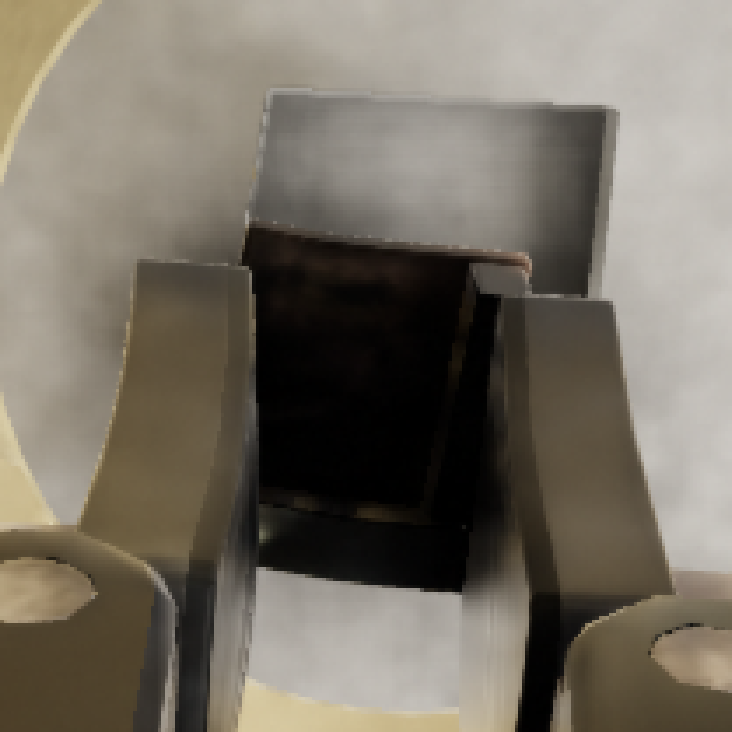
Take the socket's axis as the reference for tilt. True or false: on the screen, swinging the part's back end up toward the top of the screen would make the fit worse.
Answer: False

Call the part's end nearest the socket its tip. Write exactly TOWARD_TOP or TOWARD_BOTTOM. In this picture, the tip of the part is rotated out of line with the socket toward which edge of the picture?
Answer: TOWARD_TOP

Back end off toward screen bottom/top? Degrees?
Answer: Toward screen bottom, 12°

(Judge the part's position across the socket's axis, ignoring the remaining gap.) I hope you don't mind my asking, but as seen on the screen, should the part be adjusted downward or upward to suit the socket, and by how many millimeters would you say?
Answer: Upward, 5 mm

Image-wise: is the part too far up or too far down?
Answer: Too far down

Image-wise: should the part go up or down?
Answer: Up

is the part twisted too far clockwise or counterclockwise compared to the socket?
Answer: clockwise

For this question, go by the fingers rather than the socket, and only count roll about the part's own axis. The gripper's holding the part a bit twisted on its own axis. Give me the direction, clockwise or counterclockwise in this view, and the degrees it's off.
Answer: Clockwise, 5°

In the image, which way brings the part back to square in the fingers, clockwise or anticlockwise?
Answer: anticlockwise

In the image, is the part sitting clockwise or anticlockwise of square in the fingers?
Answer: clockwise

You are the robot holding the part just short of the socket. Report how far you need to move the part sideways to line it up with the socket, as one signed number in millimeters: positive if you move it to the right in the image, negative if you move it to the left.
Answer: +4 mm

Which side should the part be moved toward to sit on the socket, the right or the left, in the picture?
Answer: right
